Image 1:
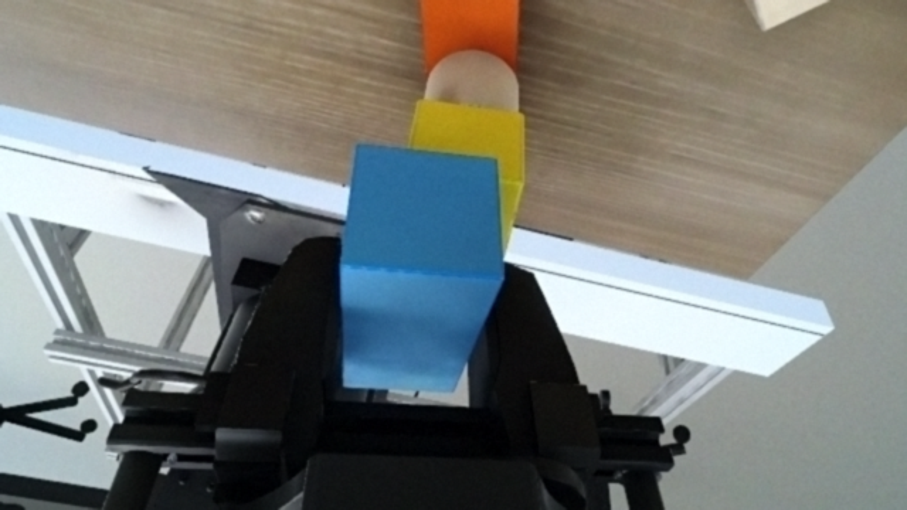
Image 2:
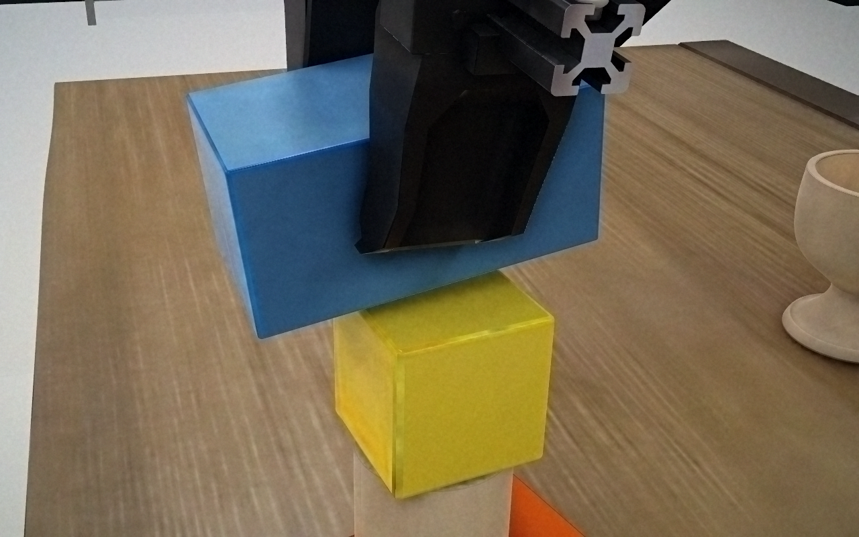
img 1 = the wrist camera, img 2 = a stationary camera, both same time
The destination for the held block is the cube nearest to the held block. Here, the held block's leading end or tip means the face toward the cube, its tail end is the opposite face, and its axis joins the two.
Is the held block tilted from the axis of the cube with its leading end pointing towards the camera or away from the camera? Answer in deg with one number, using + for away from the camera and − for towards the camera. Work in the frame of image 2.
8
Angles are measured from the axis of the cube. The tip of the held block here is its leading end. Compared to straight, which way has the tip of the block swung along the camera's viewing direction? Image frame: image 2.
Away from the camera
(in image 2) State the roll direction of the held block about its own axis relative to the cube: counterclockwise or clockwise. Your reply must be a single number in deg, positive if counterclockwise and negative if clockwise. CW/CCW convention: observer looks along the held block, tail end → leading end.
-4
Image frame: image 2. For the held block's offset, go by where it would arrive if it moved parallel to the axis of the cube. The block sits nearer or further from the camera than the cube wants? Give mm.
Further, 8.2 mm.
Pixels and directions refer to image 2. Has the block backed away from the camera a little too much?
Yes
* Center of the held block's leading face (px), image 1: [415, 234]
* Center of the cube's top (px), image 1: [457, 217]
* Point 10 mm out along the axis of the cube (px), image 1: [454, 246]
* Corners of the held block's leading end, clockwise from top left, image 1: [356, 142], [500, 157], [455, 297], [354, 289]
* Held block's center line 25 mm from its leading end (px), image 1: [411, 324]
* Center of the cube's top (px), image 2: [440, 295]
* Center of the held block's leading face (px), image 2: [405, 243]
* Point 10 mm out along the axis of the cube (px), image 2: [442, 242]
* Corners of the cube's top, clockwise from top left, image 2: [328, 275], [476, 246], [561, 317], [397, 355]
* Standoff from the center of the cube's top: 5.8 mm
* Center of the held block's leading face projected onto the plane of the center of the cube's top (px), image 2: [405, 273]
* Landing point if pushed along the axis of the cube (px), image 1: [418, 218]
